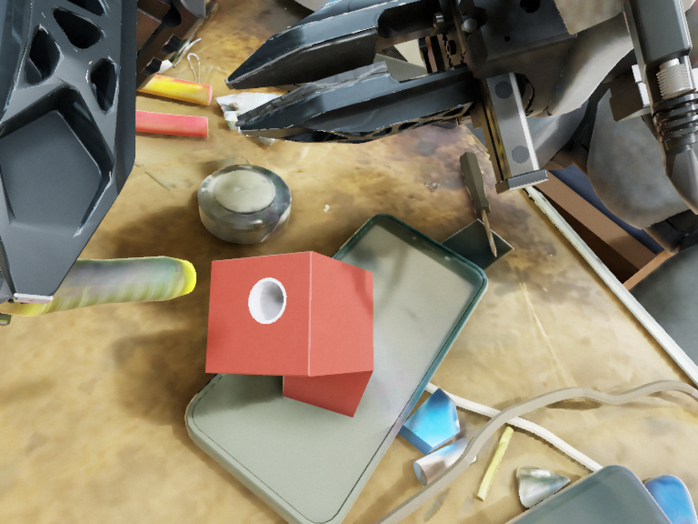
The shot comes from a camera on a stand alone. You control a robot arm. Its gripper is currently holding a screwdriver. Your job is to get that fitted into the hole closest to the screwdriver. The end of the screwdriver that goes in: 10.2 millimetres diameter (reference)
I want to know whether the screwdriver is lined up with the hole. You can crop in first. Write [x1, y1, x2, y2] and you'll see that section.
[0, 80, 390, 470]
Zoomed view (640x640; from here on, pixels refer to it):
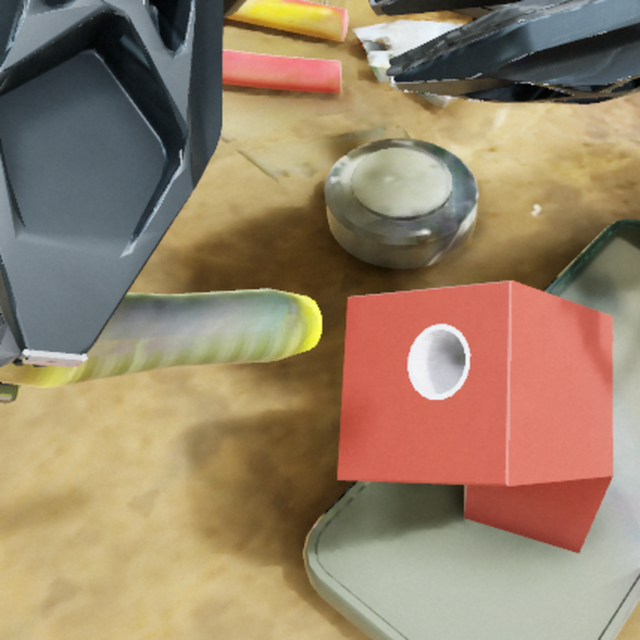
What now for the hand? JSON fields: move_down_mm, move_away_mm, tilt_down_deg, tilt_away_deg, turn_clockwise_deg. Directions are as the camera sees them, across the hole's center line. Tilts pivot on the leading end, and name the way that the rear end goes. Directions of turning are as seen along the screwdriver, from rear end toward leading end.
{"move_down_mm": 2.6, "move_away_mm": -1.9, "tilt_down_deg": -11, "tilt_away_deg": -6, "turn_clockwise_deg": 0}
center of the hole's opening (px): (438, 361)
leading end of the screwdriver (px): (304, 323)
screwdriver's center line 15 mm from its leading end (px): (208, 328)
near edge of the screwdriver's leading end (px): (323, 326)
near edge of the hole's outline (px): (465, 366)
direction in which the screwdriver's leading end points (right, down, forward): [0.56, -0.02, 0.83]
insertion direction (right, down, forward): [0.44, 0.16, 0.88]
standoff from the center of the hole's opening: 31.5 mm
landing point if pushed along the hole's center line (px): (432, 346)
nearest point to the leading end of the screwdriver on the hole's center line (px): (310, 342)
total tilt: 13°
